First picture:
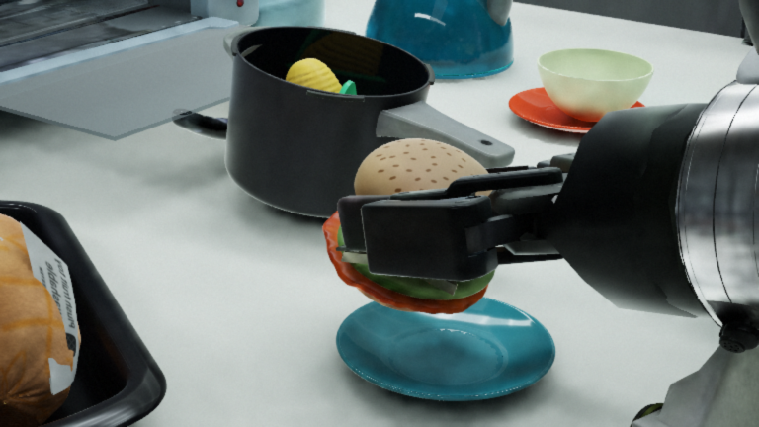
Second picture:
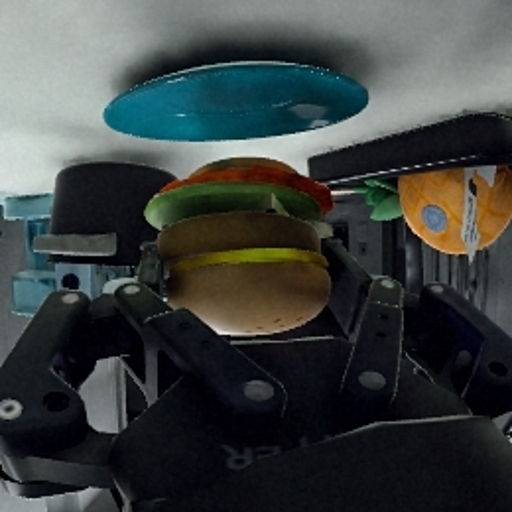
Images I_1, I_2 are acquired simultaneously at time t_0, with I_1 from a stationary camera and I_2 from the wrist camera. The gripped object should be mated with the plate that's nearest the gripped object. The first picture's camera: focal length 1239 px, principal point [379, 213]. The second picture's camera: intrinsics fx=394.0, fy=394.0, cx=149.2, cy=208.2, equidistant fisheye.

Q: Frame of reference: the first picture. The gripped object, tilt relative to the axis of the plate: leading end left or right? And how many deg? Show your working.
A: Leading end at [396, 277]
50 mm back along its center line: [429, 191]
If it were straight, that would be at [399, 176]
The difference has a component of 30.2 px right
At about 2.27 px/mm, that's 30.2 / 2.27 = 13.3 mm
Its tail end leans asin(13.3 / 50) = 15° that way, so its leading end points left
Final answer: left, 15°
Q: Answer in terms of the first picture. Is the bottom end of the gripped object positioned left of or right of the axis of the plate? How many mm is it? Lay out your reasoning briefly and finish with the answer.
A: Leading end at [396, 277], plate at [445, 339]
Gap along the axis ≈ 21.7 mm
Pushed straight in, it lands at [394, 319]
Its miss has a component of 52.1 px left
Scale that way ≈ 2.17 px/mm
Offset = 52.1 / 2.17 = 24.0 mm
Final answer: left, 24.0 mm
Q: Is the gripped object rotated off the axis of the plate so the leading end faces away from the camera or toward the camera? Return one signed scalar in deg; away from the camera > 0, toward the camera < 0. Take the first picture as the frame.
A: 12
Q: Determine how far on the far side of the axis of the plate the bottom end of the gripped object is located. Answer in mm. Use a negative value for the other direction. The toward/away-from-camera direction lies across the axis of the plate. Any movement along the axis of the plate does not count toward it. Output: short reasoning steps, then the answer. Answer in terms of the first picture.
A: The first picture: leading end at [396, 277], plate at [445, 339]
The second picture: leading end at [242, 180], plate at [236, 116]
Let g be the gap along the axis, d the offset away from the first picture's camera, and s the offset to the right in the first picture
s ≈ -24.0 mm
In the first picture it looks 27.0 mm out along the axis: 0.88 g + 0.48 d + 0.01 s = 27.0
In the second picture it looks 0.7 mm across the axis (right is positive): -0.8 d - 0.6 s = 0.7
Solving: g = 21.6 mm, d = 17.1 mm
Final answer: 17.1
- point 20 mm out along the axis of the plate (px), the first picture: [447, 300]
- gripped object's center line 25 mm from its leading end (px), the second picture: [245, 234]
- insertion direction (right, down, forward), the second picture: [-0.05, -1.00, 0.02]
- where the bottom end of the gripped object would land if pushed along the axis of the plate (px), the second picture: [239, 132]
